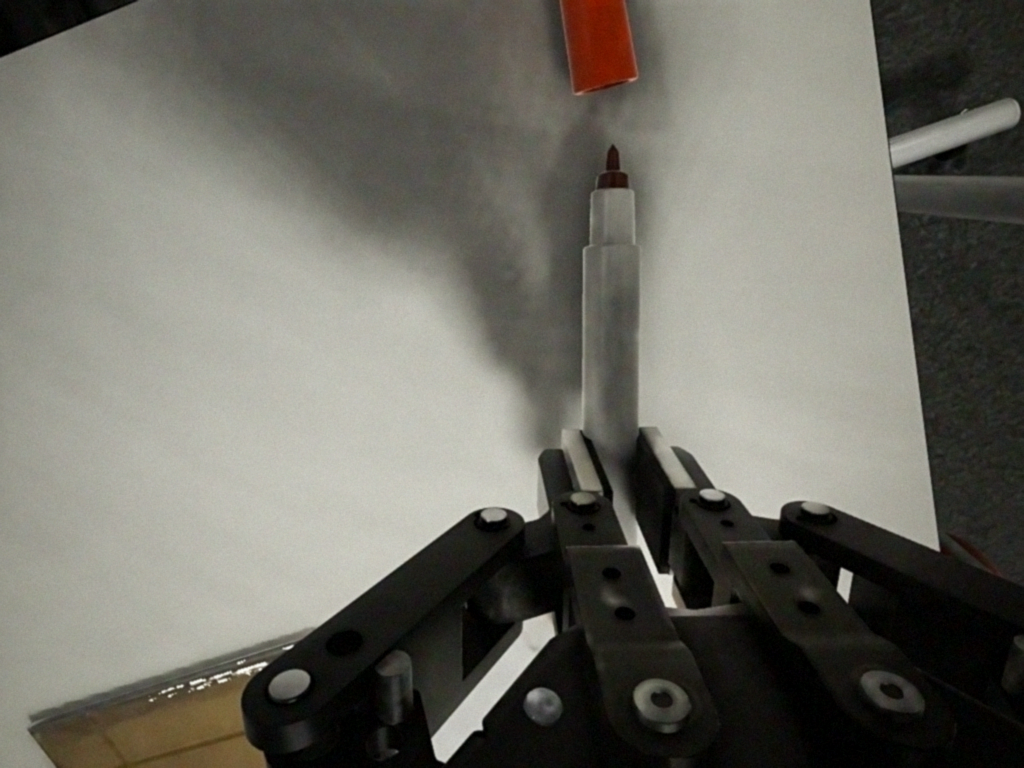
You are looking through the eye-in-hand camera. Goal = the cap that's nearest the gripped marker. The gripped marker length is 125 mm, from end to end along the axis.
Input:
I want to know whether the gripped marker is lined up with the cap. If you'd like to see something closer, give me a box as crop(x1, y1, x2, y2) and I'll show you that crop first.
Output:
crop(490, 0, 740, 250)
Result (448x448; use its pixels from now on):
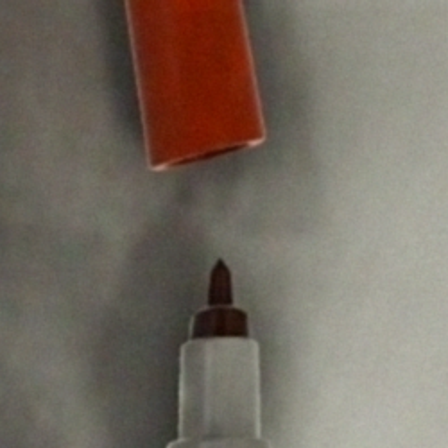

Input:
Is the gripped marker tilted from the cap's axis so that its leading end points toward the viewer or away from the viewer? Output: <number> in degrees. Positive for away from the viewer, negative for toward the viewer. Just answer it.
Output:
15

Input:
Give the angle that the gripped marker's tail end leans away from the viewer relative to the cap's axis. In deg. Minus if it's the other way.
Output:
-15

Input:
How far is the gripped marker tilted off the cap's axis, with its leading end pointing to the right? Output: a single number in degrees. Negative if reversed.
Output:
10

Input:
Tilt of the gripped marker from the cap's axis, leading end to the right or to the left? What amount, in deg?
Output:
right, 10 degrees

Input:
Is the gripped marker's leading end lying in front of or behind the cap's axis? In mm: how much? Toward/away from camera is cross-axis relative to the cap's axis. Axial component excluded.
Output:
Unclear from this view: probably between 6.0 mm in front and 8.0 mm behind. A closer look or another angle would help.
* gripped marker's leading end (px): [220, 257]
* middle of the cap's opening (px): [207, 155]
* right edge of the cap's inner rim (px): [250, 144]
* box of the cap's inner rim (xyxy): [165, 143, 250, 167]
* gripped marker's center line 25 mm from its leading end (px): [218, 435]

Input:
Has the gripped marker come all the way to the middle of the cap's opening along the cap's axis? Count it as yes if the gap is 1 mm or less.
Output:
no
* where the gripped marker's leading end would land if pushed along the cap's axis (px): [203, 155]
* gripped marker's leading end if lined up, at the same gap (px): [223, 256]
